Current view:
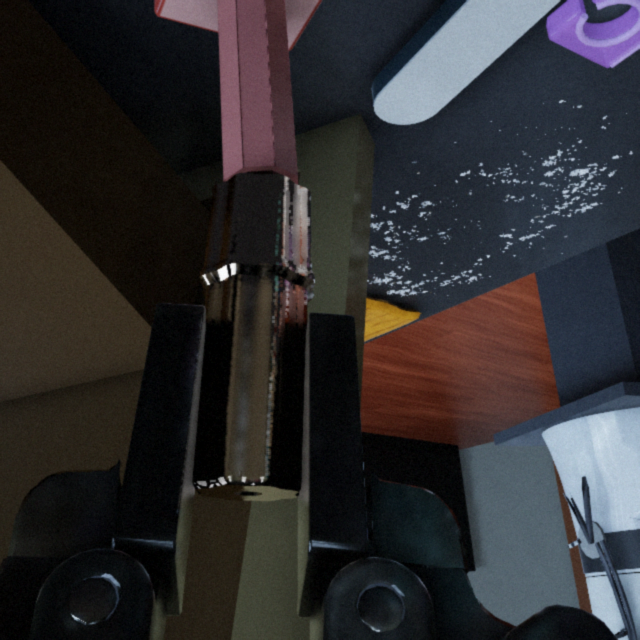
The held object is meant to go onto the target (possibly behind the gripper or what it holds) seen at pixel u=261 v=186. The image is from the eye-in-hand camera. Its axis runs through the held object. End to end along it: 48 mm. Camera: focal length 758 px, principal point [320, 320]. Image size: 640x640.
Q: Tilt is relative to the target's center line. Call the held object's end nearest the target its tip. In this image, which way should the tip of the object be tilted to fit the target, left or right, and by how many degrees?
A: Left, 5 degrees

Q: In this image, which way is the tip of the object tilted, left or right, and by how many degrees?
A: Right, 5 degrees

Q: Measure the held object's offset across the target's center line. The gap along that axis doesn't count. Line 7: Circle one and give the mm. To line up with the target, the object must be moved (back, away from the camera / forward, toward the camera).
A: Back, away from the camera, 3.8 mm

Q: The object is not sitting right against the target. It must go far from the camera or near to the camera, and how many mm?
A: Far from the camera, by 3.8 mm.

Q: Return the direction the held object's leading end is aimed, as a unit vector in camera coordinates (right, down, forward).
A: [0.01, -0.93, 0.37]

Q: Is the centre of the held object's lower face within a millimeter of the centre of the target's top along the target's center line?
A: no

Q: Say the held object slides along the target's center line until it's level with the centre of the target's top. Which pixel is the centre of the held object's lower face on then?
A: [260, 174]

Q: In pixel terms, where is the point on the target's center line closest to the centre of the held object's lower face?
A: [262, 211]

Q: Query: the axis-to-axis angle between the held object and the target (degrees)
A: 5
